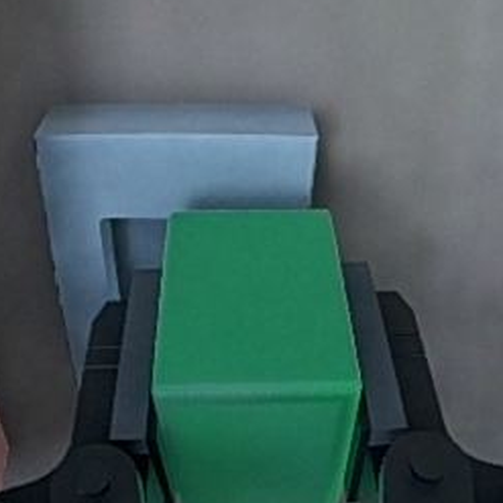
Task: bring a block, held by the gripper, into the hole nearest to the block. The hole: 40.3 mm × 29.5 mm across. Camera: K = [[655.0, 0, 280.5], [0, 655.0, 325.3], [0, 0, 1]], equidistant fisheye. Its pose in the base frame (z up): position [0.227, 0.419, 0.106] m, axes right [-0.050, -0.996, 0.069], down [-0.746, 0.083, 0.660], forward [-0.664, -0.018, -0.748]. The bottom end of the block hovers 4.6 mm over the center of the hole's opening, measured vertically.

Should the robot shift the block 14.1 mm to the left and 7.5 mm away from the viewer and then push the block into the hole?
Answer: No. Tilt the block's tail end 5.5° toward the viewer, pivoting on its leading end. Turn it 2.9° clockwise, as seen from its tail end. Then make that move, and slide it straight in.
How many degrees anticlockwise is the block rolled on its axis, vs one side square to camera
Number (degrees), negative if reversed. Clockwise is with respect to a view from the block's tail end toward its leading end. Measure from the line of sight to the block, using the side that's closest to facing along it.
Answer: -1.1
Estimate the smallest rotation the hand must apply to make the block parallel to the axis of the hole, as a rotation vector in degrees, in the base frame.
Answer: [1, 5, 0]
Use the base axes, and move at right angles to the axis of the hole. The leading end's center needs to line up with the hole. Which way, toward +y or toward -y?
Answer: +y
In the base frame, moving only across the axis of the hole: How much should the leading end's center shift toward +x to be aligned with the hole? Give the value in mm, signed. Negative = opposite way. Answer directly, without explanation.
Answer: -5.6
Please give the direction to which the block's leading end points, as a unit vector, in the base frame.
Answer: [0.10, -0.01, -1.00]
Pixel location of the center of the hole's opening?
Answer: (179, 301)
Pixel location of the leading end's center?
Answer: (250, 287)
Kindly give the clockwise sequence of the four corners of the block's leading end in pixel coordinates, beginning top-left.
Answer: (168, 208), (330, 204), (316, 351), (185, 355)
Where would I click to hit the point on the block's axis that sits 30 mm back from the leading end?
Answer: (255, 415)
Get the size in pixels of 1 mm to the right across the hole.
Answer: 4.9
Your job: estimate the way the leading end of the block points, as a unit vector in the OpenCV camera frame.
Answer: [-0.06, -0.73, 0.68]
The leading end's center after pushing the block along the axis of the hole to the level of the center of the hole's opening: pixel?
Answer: (249, 273)
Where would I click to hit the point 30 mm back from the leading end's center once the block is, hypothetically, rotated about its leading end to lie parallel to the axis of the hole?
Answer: (256, 404)
